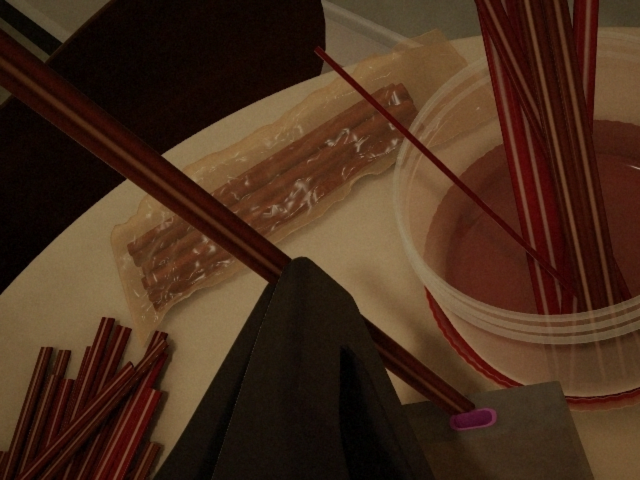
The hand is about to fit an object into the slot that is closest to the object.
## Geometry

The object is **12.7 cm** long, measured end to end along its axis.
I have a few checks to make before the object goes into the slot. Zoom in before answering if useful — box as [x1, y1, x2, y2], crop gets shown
[370, 330, 520, 480]
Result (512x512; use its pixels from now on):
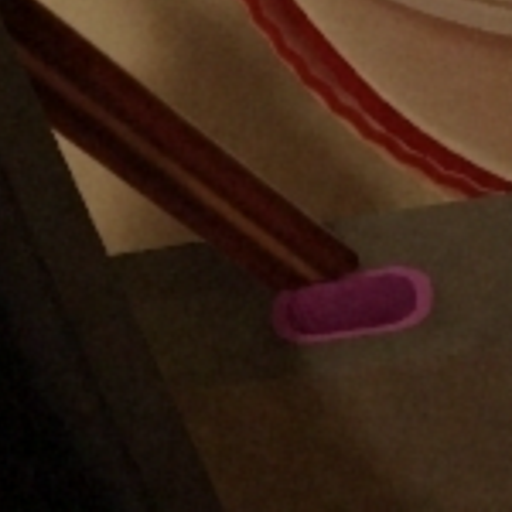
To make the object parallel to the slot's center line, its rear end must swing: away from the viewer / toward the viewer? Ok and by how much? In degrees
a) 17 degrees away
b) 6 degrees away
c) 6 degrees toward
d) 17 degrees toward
b
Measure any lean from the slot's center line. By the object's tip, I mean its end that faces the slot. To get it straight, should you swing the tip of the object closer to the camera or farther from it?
closer
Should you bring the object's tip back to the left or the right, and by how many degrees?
The left, 14°
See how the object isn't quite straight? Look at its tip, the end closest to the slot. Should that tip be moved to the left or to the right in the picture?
Left
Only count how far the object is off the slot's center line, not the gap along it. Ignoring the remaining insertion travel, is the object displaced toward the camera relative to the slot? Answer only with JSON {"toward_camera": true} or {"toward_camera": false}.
{"toward_camera": false}
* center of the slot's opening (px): (351, 304)
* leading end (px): (312, 270)
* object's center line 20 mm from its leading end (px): (147, 144)
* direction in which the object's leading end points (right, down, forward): [0.58, 0.49, 0.65]
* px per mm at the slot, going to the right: 16.9
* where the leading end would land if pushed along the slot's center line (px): (318, 281)
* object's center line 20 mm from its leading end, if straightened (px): (208, 70)
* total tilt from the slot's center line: 15 degrees
